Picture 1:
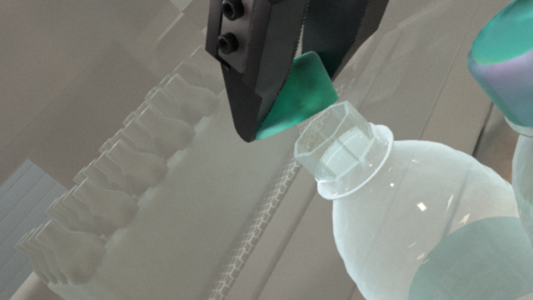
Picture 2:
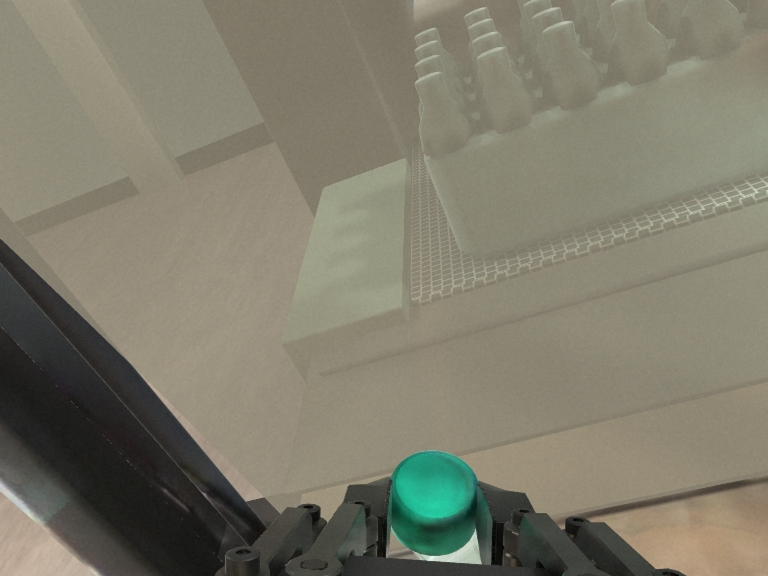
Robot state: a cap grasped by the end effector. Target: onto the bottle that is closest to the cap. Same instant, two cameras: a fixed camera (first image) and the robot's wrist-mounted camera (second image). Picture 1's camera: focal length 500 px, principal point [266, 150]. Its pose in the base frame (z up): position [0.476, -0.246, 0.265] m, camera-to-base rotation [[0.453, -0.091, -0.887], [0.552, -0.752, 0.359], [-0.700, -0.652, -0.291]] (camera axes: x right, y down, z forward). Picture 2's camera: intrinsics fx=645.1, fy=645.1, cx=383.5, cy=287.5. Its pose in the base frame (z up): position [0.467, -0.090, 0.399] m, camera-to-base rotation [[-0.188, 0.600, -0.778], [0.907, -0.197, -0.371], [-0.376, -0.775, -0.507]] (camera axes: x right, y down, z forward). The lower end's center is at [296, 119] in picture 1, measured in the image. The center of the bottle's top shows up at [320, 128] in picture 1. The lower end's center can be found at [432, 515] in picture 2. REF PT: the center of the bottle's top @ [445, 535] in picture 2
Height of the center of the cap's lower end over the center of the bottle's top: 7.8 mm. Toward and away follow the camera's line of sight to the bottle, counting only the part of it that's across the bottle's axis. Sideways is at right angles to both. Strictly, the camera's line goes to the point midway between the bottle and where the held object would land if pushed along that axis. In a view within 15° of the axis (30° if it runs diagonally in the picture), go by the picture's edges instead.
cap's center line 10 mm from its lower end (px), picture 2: [433, 498]
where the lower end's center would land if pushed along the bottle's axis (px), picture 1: [312, 135]
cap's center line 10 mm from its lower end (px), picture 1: [283, 91]
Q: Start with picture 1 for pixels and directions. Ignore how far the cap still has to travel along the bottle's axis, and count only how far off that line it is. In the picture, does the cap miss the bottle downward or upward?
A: It misses downward in the picture.
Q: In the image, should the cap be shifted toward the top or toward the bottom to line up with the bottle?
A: Toward the top
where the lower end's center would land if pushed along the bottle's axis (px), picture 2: [439, 528]
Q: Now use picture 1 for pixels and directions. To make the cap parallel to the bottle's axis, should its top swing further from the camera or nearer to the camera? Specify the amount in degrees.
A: 12 degrees nearer
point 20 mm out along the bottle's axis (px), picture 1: [278, 86]
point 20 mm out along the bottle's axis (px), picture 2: [425, 500]
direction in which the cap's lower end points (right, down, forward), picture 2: [0.00, 0.80, 0.60]
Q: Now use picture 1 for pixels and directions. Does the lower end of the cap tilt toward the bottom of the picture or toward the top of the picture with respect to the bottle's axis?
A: down
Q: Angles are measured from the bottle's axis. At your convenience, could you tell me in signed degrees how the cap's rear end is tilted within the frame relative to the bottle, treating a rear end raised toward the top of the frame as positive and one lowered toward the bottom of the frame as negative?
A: +19°
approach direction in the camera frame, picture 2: [0.38, 0.78, 0.51]
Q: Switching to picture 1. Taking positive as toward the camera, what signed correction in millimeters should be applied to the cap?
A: +1.3 mm
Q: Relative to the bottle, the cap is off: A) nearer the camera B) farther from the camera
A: B
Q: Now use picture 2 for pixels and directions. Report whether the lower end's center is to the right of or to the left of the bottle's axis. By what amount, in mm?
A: 0.5 mm left
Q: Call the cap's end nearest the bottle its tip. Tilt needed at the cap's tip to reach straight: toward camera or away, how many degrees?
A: Toward, 11°
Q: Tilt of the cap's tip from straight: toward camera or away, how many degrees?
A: Away, 11°
